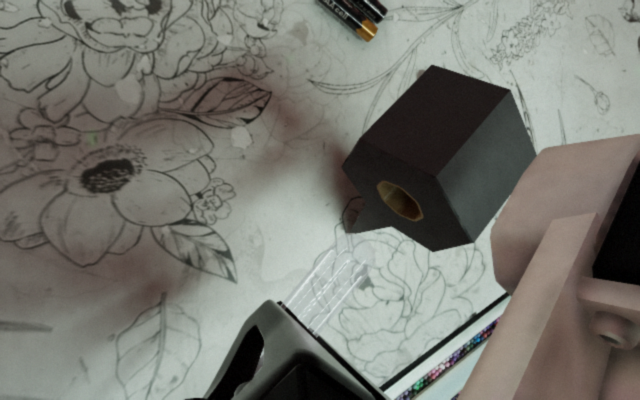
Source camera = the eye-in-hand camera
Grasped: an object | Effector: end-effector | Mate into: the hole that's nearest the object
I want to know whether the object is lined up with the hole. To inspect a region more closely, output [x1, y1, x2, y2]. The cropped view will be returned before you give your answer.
[260, 140, 460, 340]
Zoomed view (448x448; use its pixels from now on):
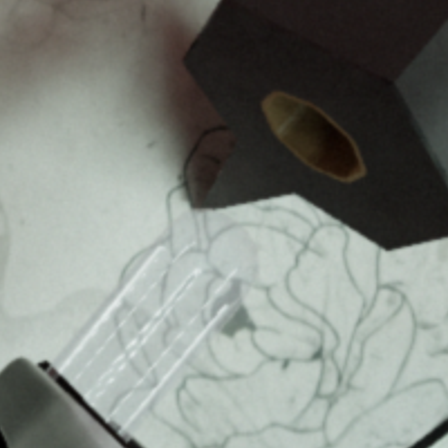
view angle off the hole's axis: 66°
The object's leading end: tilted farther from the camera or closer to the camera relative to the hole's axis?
closer
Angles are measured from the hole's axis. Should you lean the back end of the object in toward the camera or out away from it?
toward
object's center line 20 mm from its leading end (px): (162, 312)
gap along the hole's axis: 18.5 mm
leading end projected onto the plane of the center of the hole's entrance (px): (302, 149)
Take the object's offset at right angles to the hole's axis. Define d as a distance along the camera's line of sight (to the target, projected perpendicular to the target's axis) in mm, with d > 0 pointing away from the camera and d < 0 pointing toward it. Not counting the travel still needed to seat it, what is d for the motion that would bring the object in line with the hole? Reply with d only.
-6.3
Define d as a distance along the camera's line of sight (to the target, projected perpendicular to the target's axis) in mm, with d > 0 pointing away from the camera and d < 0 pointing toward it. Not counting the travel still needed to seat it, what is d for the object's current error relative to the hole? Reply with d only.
6.3
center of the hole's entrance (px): (311, 137)
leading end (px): (237, 223)
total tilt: 12°
